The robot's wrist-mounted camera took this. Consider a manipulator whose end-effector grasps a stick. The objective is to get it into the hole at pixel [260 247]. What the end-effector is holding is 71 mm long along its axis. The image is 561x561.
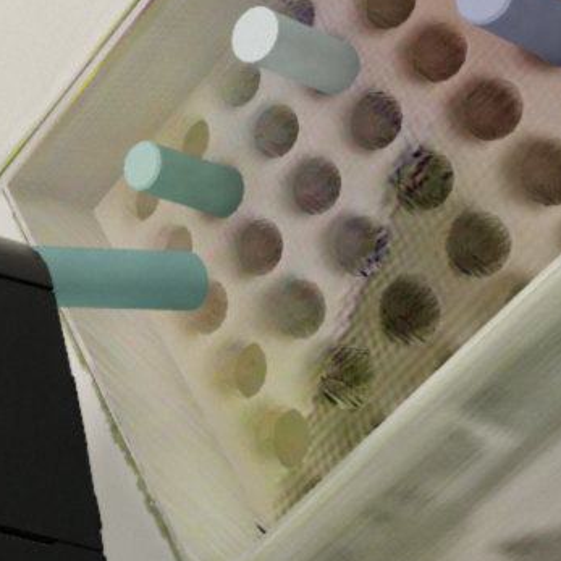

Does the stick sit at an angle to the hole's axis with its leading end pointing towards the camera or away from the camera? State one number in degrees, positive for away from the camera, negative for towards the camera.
-4
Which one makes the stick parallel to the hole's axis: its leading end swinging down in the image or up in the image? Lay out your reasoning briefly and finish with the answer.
Leading end at (188, 280)
20 mm back along its center line: (77, 277)
If it were straight, that would be at (88, 252)
The difference has a component of 26.8 px down in the image
At about 7.18 px/mm, that's 26.8 / 7.18 = 3.7 mm
Its tail end leans asin(3.7 / 20) = 11° that way, so its leading end points up in the image
Answer: down
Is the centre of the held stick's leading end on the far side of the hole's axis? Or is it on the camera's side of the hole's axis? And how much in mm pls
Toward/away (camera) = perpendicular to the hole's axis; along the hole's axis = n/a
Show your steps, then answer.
Leading end at (188, 280), hole at (260, 247)
Gap along the axis ≈ 15.2 mm
Pushed straight in, it lands at (259, 300)
Its miss has a component of 11.3 px towards the camera
Scale that way ≈ 5.15 px/mm
Offset = 11.3 / 5.15 = 2.2 mm
Answer: camera's side, 2.2 mm
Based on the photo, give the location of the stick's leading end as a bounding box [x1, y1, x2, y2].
[169, 251, 208, 310]
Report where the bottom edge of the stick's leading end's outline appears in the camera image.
(185, 310)
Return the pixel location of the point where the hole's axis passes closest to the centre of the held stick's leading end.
(191, 226)
